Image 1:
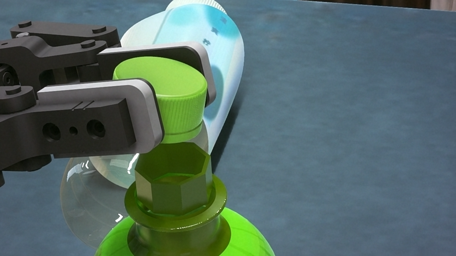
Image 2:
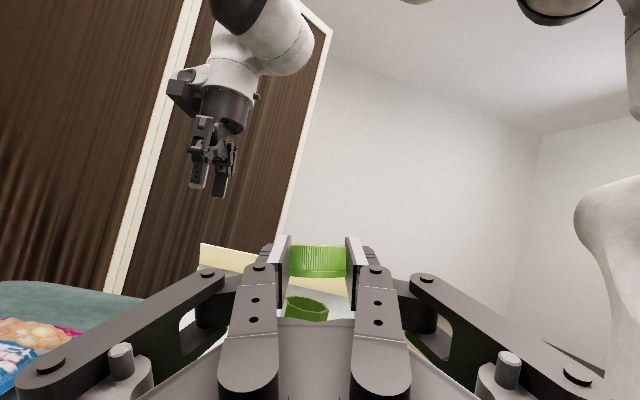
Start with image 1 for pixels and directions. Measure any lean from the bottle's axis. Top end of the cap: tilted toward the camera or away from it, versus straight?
Away

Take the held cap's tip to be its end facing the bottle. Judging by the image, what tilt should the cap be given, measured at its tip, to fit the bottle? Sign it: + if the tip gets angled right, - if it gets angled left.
13.0°

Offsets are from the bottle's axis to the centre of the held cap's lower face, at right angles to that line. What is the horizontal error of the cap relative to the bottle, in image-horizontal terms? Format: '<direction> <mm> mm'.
left 5 mm

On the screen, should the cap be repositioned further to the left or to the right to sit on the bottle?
It should be repositioned further to the right.
